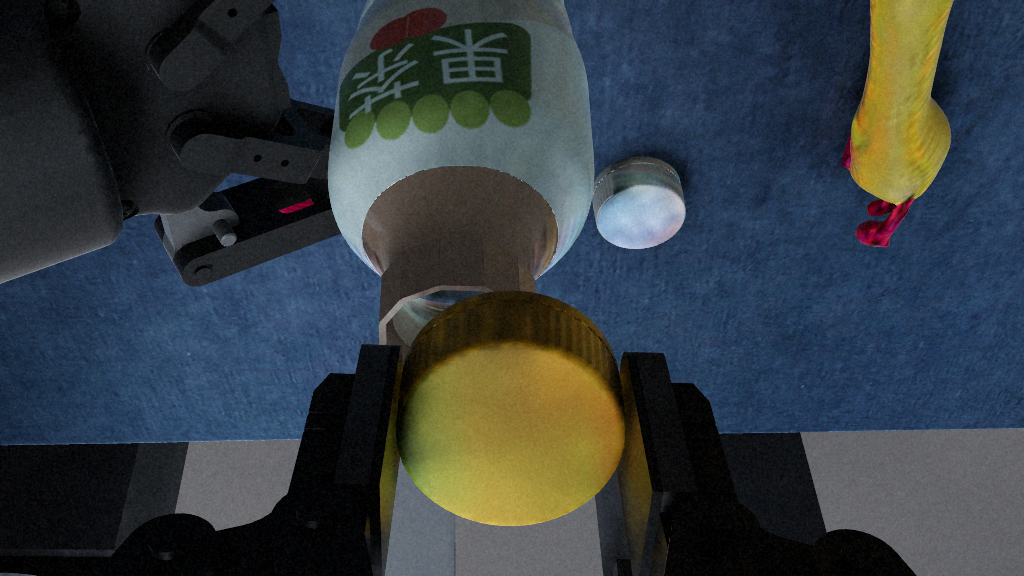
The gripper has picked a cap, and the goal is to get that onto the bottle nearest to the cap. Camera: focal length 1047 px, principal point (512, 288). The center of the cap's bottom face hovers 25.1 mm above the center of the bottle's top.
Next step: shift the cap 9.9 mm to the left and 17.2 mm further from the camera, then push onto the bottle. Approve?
No. Tilt the cap's back end 20° further from the camera, pivoting on its leading end. Then make that move, and slide it straight on.
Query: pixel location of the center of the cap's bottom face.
(510, 384)
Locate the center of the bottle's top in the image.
(458, 338)
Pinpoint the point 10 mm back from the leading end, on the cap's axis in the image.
(510, 416)
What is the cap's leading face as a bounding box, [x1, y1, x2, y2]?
[402, 289, 618, 470]
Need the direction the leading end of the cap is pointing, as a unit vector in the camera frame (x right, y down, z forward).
[-0.01, -0.47, 0.88]
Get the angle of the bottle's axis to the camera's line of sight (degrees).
51°
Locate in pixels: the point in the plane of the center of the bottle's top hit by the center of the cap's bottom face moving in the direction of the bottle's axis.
(505, 281)
